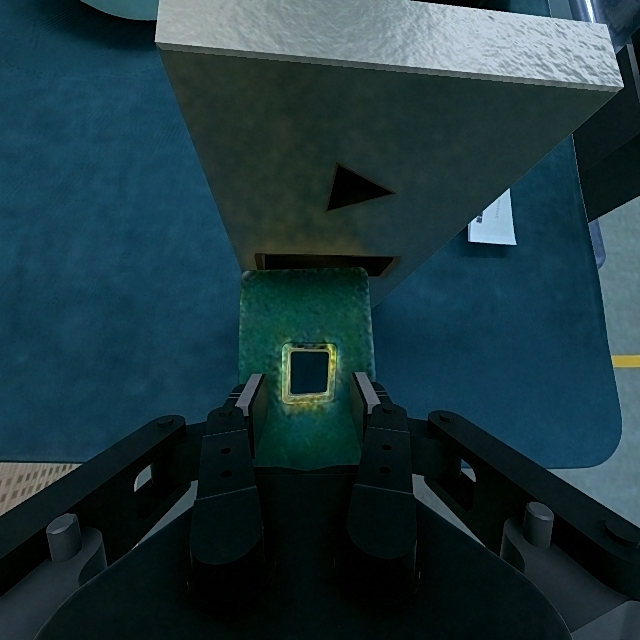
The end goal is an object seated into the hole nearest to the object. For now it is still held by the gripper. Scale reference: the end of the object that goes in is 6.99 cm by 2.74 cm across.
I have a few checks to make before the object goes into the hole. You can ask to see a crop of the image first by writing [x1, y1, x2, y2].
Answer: [100, 190, 450, 540]
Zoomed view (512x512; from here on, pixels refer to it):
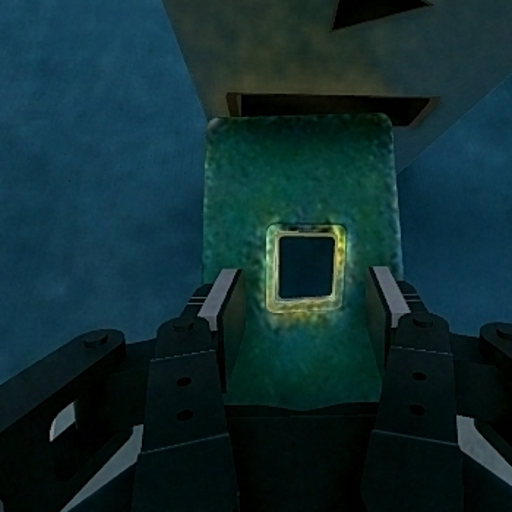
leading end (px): [300, 124]
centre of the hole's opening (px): [331, 112]
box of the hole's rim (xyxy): [235, 94, 432, 126]
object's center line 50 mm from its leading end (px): [303, 250]
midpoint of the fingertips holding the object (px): [305, 301]
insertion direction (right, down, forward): [-0.03, -0.98, 0.21]
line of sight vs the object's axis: 73 degrees
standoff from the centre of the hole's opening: 4.2 mm
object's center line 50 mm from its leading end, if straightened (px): [302, 249]
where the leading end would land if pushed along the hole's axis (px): [300, 114]
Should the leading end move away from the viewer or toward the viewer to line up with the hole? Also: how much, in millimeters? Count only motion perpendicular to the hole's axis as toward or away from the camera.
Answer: toward, 1.4 mm
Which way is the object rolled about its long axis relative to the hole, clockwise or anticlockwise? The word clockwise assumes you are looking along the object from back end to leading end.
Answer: anticlockwise
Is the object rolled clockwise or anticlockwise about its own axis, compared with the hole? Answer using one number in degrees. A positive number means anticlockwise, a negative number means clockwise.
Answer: 5
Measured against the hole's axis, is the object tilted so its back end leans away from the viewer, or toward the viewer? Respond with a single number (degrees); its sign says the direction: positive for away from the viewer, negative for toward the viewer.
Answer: 3
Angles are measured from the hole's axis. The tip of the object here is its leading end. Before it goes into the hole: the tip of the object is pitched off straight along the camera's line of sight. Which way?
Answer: Toward the lens
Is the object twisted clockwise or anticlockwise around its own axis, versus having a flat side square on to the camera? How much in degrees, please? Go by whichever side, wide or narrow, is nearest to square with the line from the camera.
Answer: anticlockwise, 1 degree
